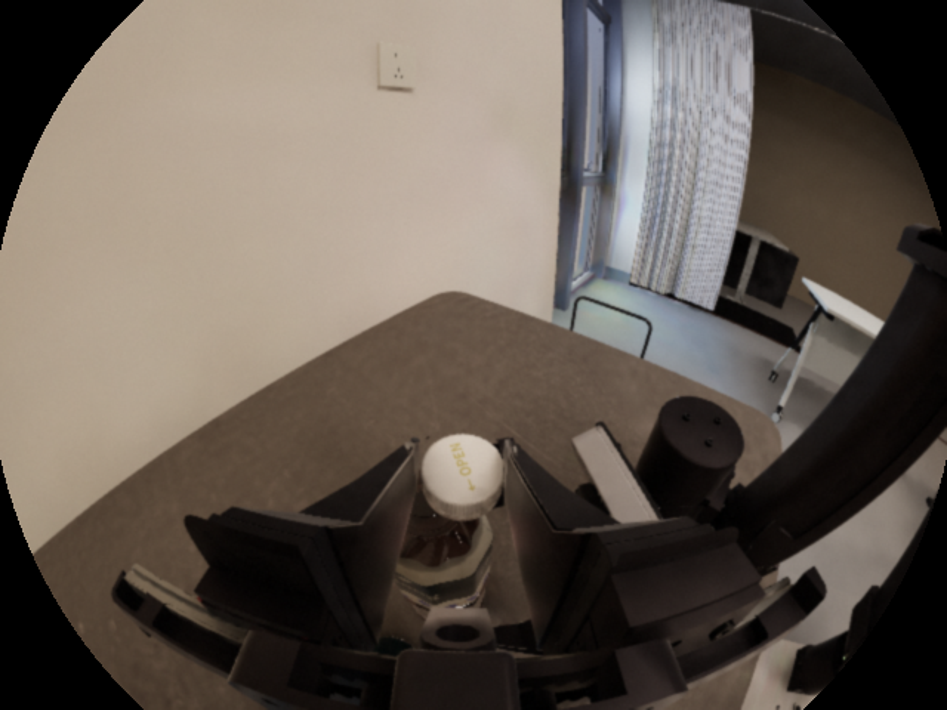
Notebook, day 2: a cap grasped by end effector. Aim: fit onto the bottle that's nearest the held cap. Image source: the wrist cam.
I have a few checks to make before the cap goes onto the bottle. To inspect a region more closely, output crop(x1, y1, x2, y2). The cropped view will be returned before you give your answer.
crop(370, 350, 610, 590)
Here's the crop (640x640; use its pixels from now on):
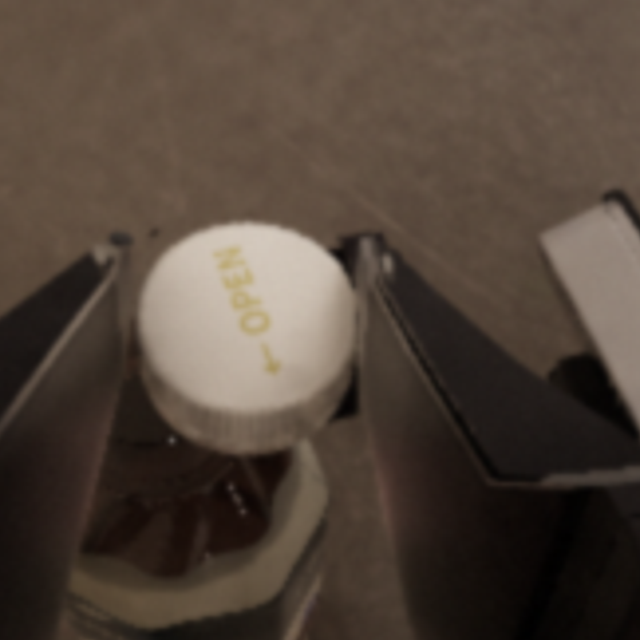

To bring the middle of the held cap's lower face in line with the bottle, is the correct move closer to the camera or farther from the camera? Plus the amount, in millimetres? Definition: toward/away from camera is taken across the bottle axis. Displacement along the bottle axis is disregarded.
5.7 mm farther

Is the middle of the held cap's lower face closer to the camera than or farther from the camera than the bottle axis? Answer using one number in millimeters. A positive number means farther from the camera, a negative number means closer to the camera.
-5.7

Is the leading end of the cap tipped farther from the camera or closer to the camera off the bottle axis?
Farther

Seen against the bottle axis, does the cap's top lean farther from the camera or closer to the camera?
Closer

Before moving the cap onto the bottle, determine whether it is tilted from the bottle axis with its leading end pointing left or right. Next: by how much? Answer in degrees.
0 degrees

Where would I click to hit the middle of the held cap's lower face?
(246, 361)

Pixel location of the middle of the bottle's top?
(146, 377)

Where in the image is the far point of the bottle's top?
(142, 314)

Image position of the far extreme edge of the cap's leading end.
(233, 275)

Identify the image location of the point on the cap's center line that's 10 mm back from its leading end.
(246, 328)

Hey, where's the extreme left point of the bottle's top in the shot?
(68, 382)

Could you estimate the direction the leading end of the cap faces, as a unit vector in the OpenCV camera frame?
[-0.03, 0.75, 0.66]

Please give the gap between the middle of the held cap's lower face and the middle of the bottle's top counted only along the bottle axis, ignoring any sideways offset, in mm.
11.1

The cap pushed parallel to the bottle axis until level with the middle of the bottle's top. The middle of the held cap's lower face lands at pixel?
(247, 398)
